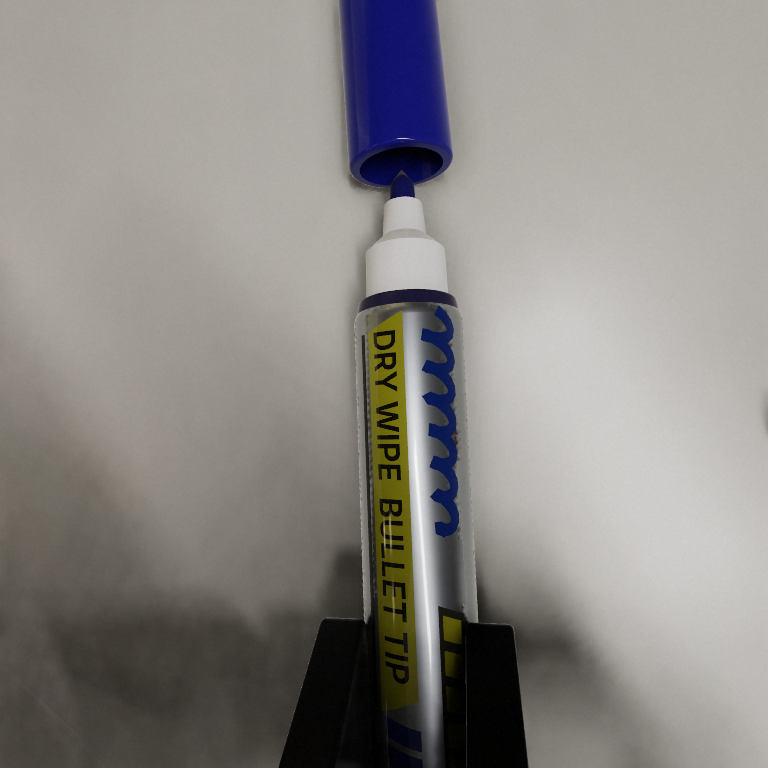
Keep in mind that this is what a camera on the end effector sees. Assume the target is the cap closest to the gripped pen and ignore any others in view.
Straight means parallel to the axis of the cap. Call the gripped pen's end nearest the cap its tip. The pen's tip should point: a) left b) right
a

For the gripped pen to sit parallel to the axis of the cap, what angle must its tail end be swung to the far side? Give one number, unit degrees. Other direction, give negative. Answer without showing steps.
6.8

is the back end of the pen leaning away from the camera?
no
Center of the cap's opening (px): (401, 167)
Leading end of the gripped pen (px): (401, 169)
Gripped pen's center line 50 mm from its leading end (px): (413, 441)
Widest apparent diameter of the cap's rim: 84 px
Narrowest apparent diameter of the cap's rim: 37 px
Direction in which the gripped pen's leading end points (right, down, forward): [-0.04, -1.00, 0.07]

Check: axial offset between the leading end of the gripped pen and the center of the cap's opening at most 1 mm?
Yes
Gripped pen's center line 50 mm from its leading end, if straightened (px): (424, 436)
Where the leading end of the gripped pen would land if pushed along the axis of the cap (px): (401, 168)
